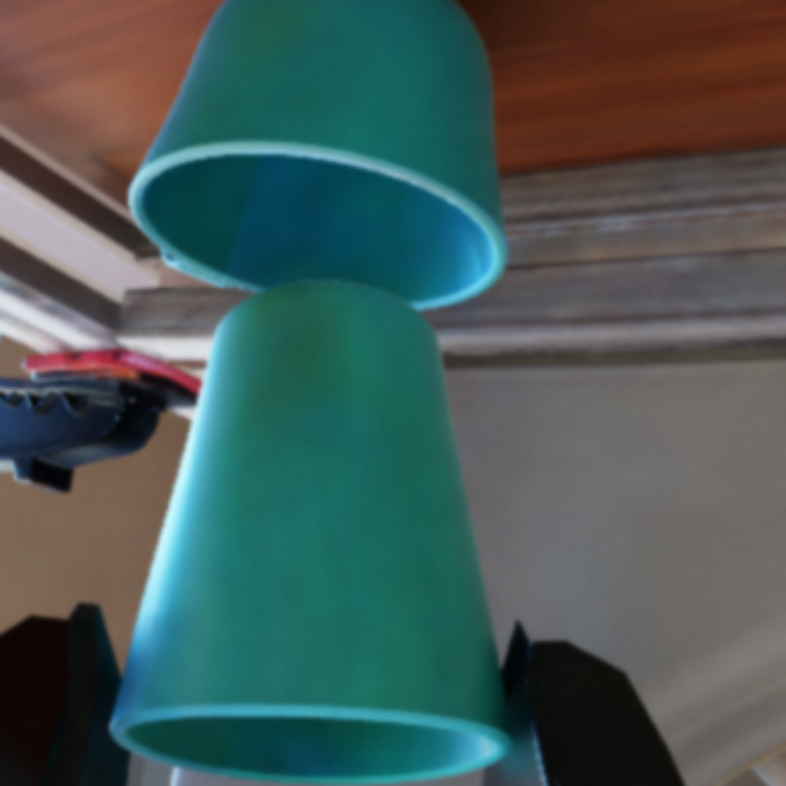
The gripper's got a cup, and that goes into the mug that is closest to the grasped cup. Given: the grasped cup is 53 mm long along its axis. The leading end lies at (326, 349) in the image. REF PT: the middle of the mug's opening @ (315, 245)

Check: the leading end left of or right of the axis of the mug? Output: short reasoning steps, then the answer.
Leading end at (326, 349), mug at (315, 245)
Gap along the axis ≈ 19.4 mm
Pushed straight in, it lands at (348, 217)
Its miss has a component of 28.4 px right
Scale that way ≈ 6.85 px/mm
Offset = 28.4 / 6.85 = 4.1 mm
Final answer: Right
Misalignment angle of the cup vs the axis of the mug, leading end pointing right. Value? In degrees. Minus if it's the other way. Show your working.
Leading end at (326, 349)
50 mm back along its center line: (311, 727)
If it were straight, that would be at (259, 727)
The difference has a component of 44.4 px right
At about 8.78 px/mm, that's 44.4 / 8.78 = 5.1 mm
Its back end leans asin(5.1 / 50) = 6° that way, so its leading end points left
Final answer: -6
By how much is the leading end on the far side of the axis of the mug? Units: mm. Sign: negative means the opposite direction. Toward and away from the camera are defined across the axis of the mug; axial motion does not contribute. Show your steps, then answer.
Leading end at (326, 349), mug at (315, 245)
Gap along the axis ≈ 19.4 mm
Pushed straight in, it lands at (348, 217)
Its miss has a component of 32.5 px closer to the camera
Scale that way ≈ 2.75 px/mm
Offset = 32.5 / 2.75 = 11.8 mm
Final answer: -11.8
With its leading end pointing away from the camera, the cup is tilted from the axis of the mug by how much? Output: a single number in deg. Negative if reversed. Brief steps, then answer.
If it were straight, the cup would be seen about 74° from end-on
It's seen about 54° from end-on
Its back end leans 74 - 54 = 20° closer to the camera, so its leading end points farther from the camera
Final answer: 20
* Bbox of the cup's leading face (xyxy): [213, 276, 439, 408]
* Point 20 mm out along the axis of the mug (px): (292, 370)
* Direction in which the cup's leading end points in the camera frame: [0.04, -0.74, 0.67]
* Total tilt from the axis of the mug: 21°
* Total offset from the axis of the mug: 12.5 mm
